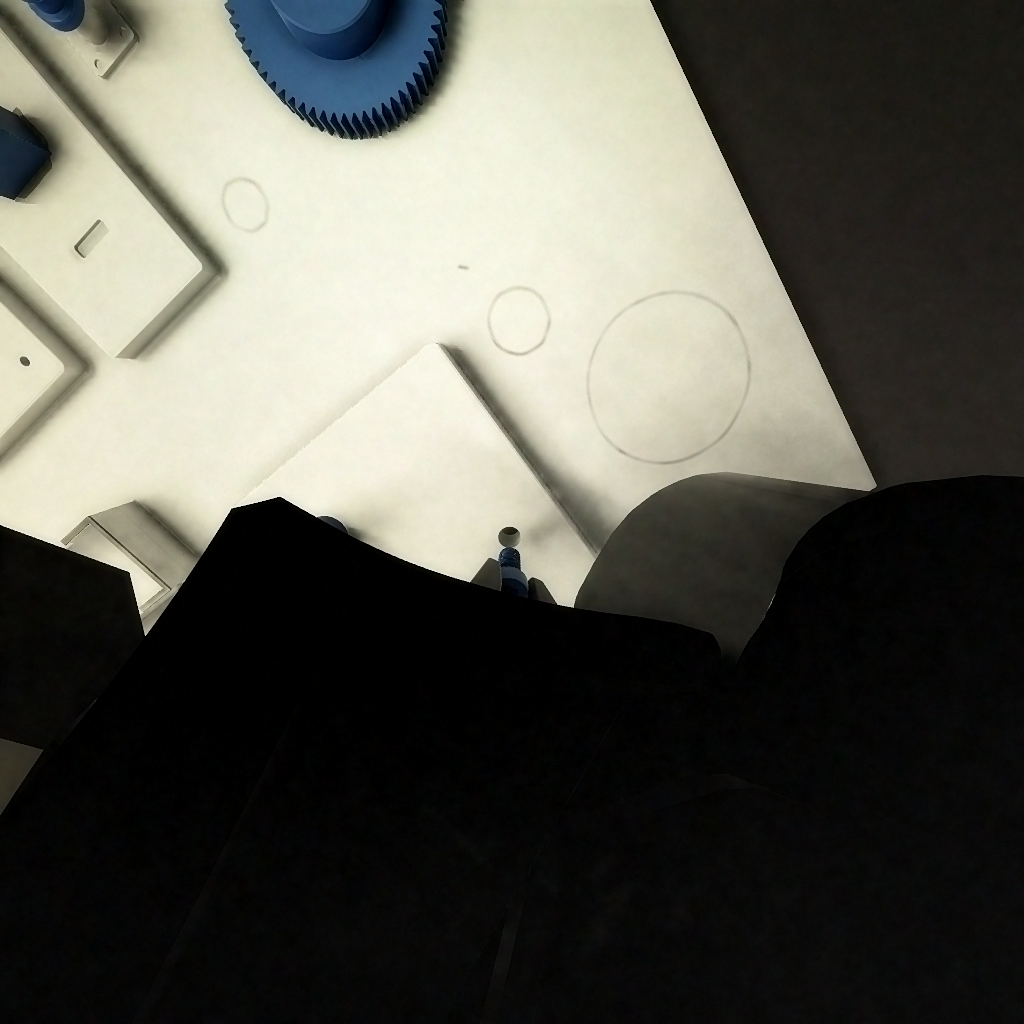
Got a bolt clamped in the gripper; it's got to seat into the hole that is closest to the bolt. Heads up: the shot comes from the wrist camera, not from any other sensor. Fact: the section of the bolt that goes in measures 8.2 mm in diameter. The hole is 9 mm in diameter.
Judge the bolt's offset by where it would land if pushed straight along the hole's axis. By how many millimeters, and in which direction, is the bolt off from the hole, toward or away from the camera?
3.4 mm away from the camera
